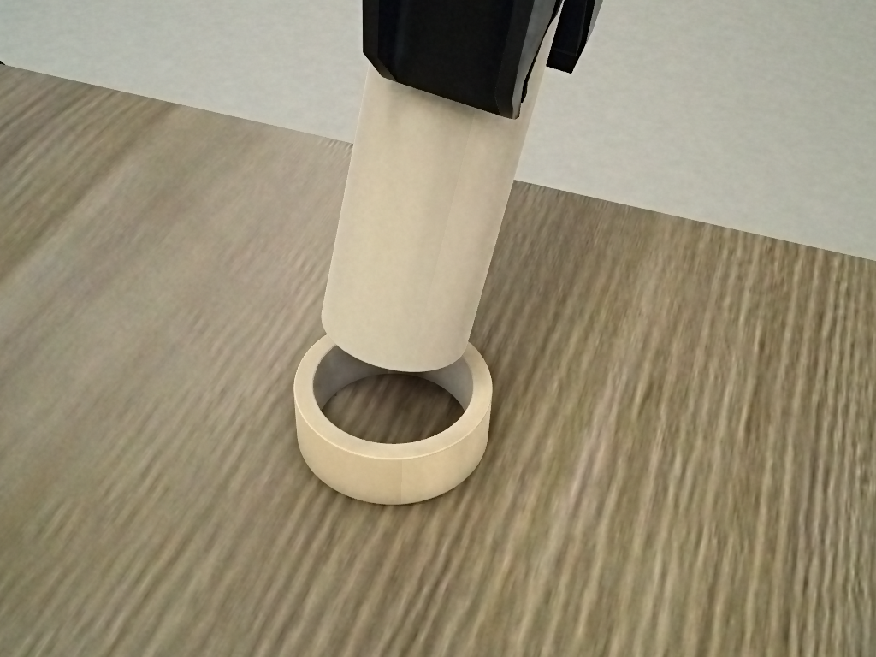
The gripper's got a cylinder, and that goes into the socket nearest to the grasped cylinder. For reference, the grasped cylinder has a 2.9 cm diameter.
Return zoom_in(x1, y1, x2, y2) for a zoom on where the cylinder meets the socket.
zoom_in(150, 0, 660, 510)
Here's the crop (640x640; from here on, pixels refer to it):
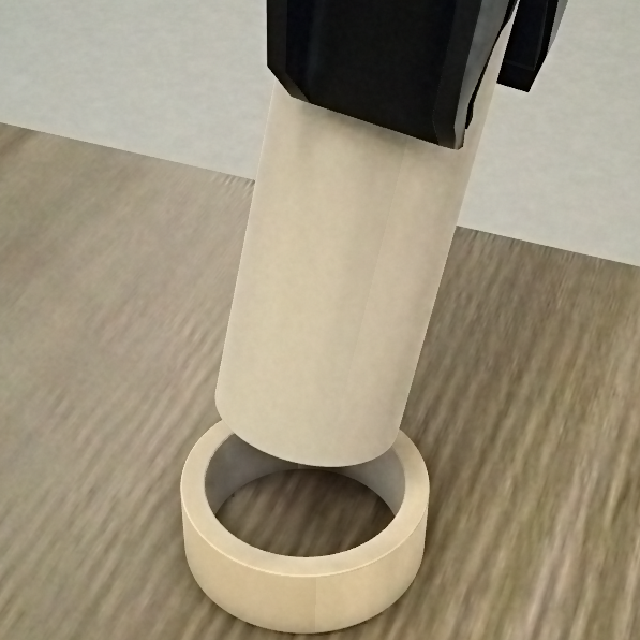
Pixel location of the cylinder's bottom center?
(307, 411)
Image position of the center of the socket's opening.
(305, 479)
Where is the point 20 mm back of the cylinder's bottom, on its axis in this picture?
(333, 300)
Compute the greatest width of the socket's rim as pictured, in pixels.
199 px
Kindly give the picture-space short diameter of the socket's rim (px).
144 px
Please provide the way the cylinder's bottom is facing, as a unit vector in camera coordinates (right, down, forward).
[-0.22, 0.82, 0.53]
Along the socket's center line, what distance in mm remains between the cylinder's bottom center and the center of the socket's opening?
15.2 mm
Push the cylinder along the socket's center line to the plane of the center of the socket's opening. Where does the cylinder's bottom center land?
(306, 479)
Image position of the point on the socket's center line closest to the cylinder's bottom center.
(306, 411)
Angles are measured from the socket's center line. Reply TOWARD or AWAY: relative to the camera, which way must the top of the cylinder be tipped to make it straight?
TOWARD
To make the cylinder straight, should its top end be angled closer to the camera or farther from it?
It should be angled closer to the camera.
